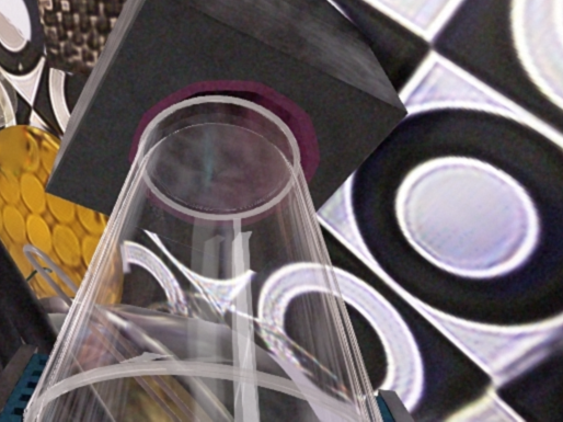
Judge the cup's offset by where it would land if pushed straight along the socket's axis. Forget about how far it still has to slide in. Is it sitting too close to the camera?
Yes

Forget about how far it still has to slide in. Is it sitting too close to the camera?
Yes

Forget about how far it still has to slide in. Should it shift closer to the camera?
No

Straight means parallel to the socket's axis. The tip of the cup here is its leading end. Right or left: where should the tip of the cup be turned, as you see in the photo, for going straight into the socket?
left

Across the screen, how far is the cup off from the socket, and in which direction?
2.1 mm to the left
